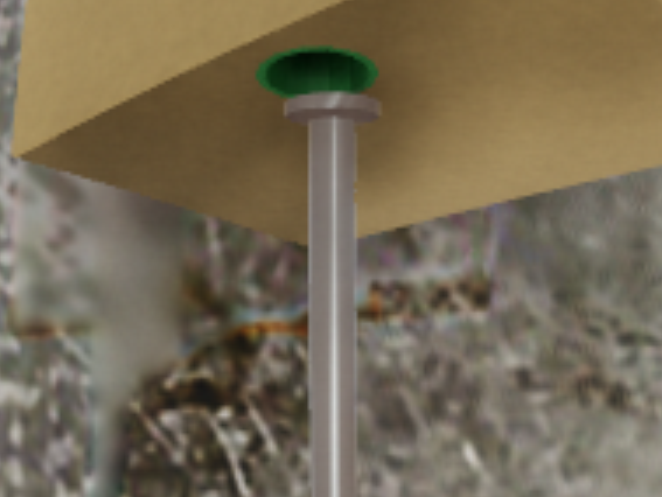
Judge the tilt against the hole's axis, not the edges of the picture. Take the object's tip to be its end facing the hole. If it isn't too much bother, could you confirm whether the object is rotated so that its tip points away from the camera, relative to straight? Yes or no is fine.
No
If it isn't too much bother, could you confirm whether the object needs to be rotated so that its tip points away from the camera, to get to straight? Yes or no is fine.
Yes
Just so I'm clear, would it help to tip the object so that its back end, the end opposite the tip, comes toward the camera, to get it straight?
Yes
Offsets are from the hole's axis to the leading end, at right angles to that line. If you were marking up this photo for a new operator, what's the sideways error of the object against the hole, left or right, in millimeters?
Right, 1.5 mm
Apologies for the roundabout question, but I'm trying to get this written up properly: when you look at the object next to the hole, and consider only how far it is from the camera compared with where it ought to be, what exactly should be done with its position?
Move it closer to the camera
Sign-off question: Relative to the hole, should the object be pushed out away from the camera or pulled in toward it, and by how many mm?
In toward the camera, 1.9 mm
